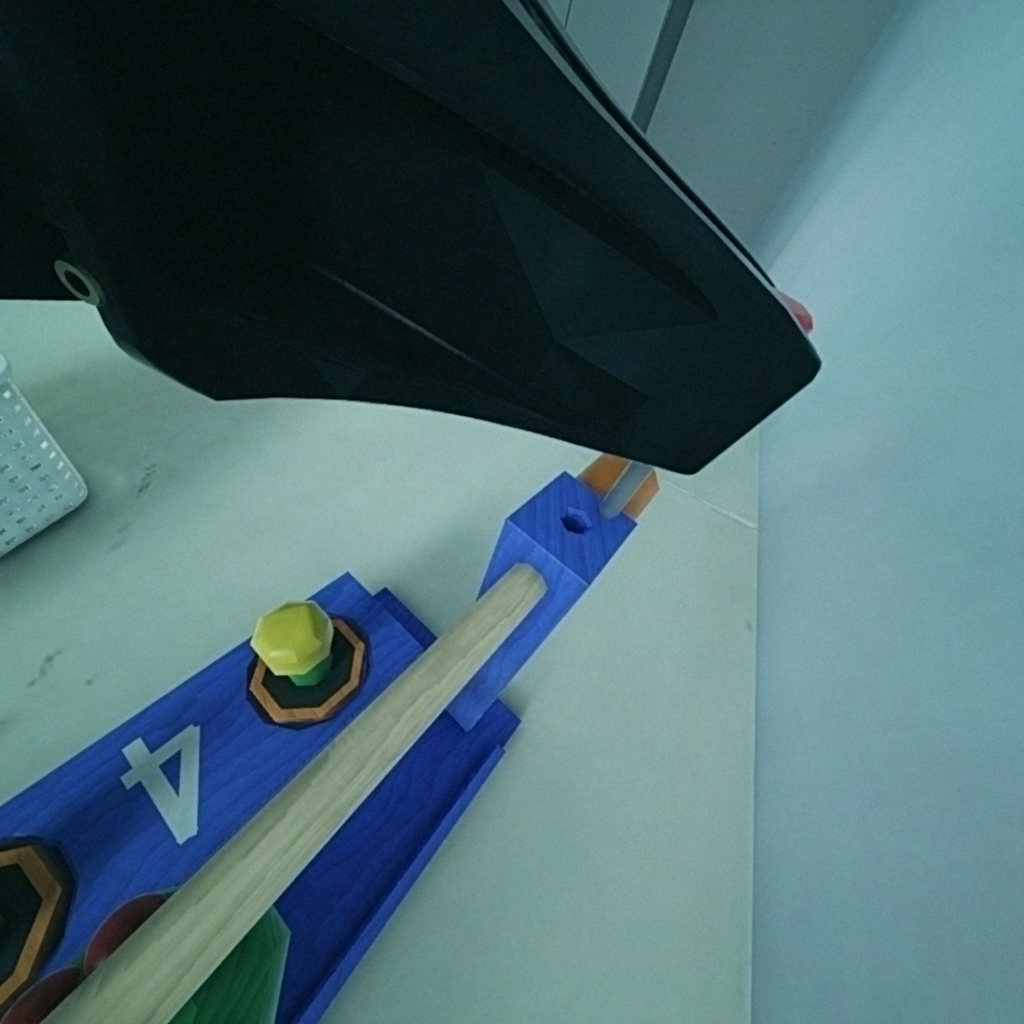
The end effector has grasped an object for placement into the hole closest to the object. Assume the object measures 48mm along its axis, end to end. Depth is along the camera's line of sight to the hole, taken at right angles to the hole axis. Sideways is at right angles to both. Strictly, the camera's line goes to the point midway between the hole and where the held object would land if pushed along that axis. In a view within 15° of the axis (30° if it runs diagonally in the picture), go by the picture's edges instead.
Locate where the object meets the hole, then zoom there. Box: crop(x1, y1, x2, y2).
crop(520, 440, 650, 570)
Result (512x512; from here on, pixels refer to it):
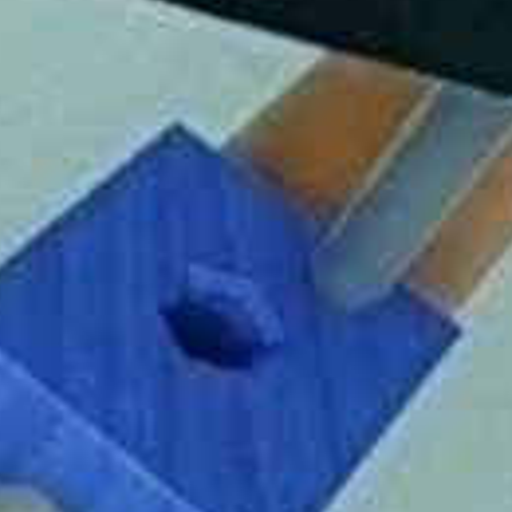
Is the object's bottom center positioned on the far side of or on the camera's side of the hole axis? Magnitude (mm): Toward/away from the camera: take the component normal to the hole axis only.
4.7 mm to the far side
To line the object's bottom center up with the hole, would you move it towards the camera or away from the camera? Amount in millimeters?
4.7 mm towards
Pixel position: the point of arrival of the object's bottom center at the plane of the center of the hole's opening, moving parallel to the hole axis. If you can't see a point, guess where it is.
(320, 314)
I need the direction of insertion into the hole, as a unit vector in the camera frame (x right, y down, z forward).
[-0.24, 0.62, 0.75]
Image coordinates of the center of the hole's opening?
(219, 319)
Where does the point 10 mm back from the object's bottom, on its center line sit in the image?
(412, 189)
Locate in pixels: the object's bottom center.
(328, 303)
